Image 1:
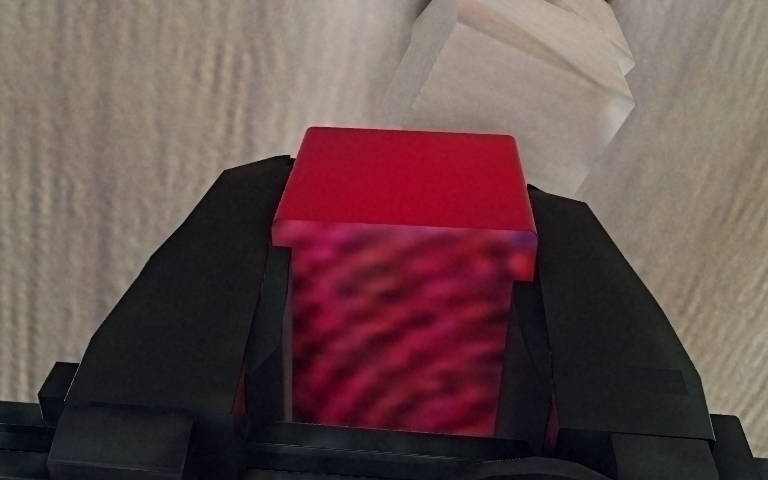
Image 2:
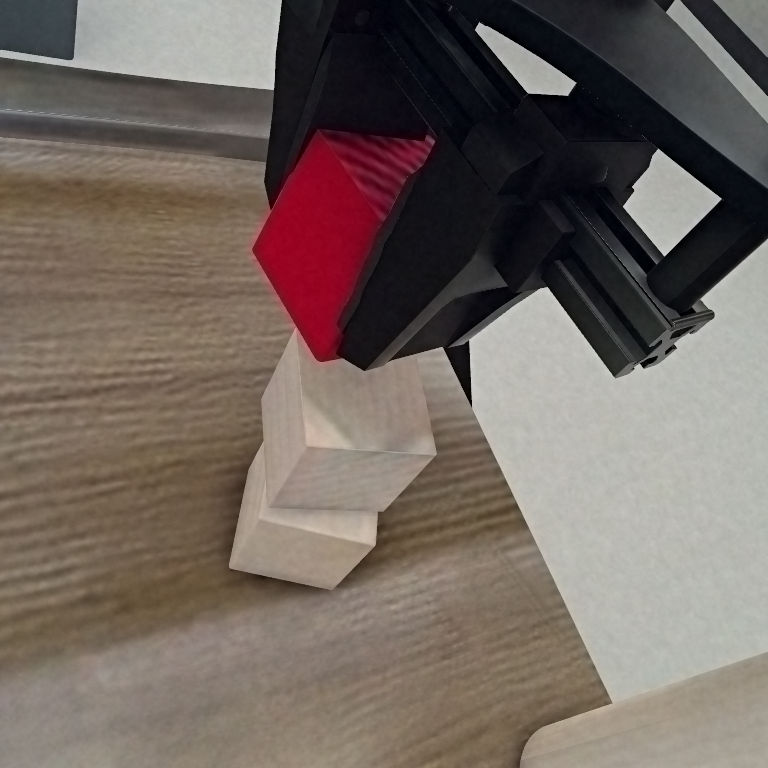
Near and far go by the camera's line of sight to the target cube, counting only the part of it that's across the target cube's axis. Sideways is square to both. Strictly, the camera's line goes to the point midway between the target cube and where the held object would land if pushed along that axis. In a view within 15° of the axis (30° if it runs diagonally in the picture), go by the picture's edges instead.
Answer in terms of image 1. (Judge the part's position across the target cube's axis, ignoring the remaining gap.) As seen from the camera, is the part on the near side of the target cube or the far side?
far
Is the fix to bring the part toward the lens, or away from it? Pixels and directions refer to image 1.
Toward the lens, 4 mm.
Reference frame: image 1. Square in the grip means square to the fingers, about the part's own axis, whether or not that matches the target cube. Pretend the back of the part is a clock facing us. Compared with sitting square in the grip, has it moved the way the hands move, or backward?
It has moved backward, 2°.
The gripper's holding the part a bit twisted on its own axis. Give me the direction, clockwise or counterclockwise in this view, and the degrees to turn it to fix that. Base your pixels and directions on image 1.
Clockwise, 2°
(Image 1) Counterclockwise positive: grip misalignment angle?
+2°
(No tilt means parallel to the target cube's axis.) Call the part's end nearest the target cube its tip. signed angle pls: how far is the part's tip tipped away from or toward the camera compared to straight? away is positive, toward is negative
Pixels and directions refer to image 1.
+6°
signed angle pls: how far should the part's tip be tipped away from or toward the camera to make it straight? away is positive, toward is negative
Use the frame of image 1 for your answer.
-6°
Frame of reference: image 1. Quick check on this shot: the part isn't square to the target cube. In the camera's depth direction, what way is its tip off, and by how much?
Away from the camera, 6°
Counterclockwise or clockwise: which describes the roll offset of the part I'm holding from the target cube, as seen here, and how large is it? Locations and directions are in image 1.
Counterclockwise, 23°.
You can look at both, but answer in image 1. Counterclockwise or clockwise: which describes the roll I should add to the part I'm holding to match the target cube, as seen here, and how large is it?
Clockwise, 23°.
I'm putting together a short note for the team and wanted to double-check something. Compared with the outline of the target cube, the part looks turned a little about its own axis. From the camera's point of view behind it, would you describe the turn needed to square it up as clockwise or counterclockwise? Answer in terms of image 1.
Clockwise
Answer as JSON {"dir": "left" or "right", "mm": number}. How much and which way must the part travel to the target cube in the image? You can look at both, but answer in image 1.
{"dir": "right", "mm": 14}
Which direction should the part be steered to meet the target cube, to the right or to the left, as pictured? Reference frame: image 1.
It should be steered to the right.
